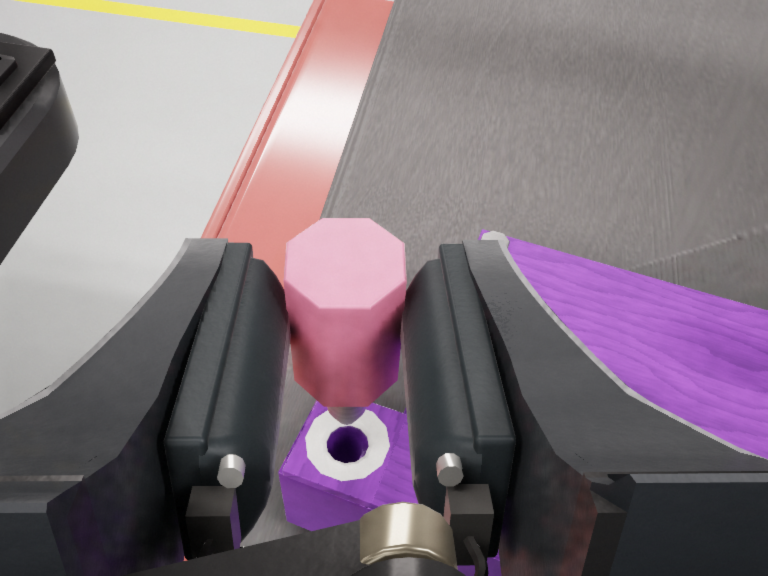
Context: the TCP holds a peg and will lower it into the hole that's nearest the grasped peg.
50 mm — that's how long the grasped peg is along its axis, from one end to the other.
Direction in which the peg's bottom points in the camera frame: [-0.03, 0.63, 0.78]
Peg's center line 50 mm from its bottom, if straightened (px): (344, 256)
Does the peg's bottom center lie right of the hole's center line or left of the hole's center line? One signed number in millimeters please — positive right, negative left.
-0.1
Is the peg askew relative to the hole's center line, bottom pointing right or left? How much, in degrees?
0°
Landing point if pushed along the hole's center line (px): (347, 457)
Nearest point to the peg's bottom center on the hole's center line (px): (346, 400)
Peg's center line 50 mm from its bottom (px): (345, 259)
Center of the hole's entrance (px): (347, 441)
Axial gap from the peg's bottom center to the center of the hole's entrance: 18.4 mm
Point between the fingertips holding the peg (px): (346, 294)
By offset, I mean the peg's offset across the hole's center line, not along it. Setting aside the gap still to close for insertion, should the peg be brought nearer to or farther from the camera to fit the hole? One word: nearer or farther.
farther
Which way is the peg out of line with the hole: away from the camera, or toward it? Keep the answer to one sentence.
It is out of line toward the camera.
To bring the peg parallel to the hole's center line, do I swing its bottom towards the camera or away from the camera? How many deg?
Towards, 1°
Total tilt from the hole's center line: 1°
